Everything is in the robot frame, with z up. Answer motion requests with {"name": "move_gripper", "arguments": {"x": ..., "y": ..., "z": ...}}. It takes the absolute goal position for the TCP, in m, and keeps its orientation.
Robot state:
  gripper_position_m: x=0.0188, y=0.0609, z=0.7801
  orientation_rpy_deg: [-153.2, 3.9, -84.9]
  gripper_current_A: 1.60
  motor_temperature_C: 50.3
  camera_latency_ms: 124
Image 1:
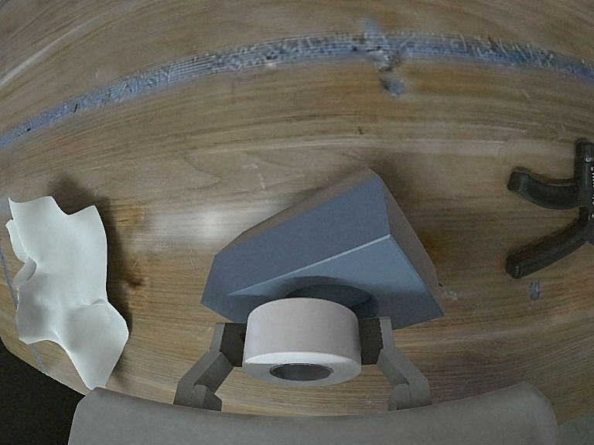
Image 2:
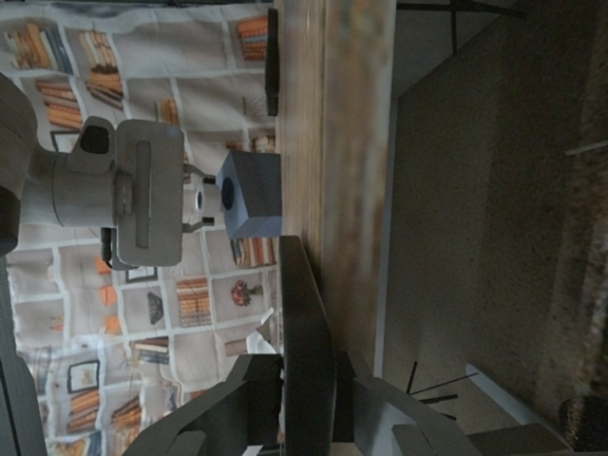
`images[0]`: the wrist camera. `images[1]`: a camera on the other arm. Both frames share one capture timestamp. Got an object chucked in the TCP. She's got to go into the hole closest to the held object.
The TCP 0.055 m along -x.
{"name": "move_gripper", "arguments": {"x": -0.0362, "y": 0.0609, "z": 0.7801}}
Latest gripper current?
1.60 A
